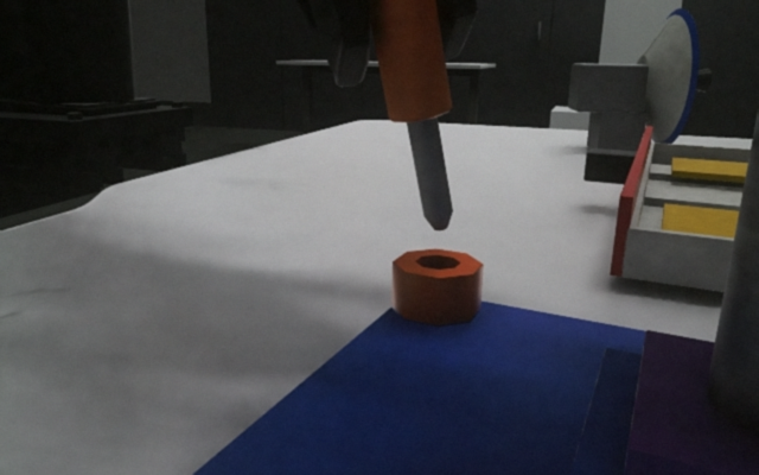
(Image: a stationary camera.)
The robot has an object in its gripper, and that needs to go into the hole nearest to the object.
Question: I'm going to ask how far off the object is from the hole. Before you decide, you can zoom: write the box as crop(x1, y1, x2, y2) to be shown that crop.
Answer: crop(310, 90, 540, 320)
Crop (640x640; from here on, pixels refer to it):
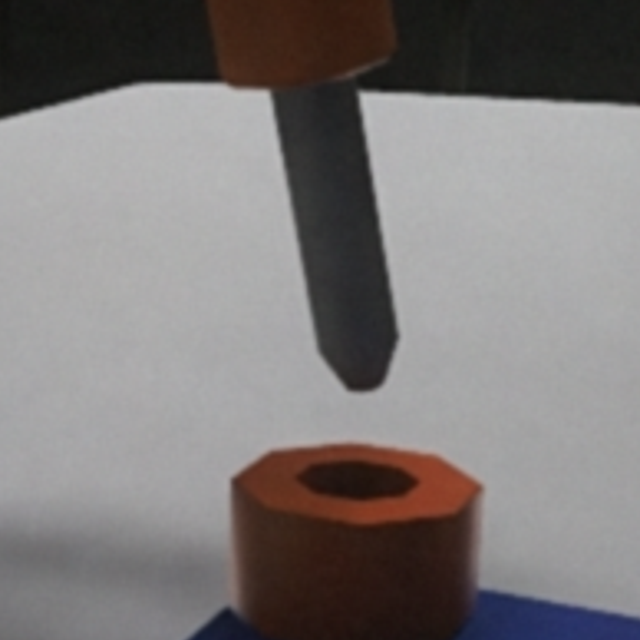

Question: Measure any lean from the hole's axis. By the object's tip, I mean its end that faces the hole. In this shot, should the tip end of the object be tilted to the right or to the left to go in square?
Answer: It should be tilted to the left.

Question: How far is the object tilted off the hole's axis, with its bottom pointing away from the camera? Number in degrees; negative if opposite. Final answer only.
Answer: 5.8

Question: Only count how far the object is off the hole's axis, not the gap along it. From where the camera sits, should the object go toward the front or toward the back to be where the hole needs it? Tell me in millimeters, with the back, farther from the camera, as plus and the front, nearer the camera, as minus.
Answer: -2.9 mm

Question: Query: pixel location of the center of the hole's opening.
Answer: x=357, y=479

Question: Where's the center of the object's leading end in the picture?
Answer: x=365, y=386

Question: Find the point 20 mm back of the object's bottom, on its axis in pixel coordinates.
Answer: x=326, y=160

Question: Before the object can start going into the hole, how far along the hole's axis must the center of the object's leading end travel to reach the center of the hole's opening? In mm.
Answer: 7.5 mm

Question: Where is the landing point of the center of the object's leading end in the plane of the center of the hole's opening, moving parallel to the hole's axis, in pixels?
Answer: x=361, y=469

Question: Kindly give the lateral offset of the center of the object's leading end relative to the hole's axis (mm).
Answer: 2.9 mm
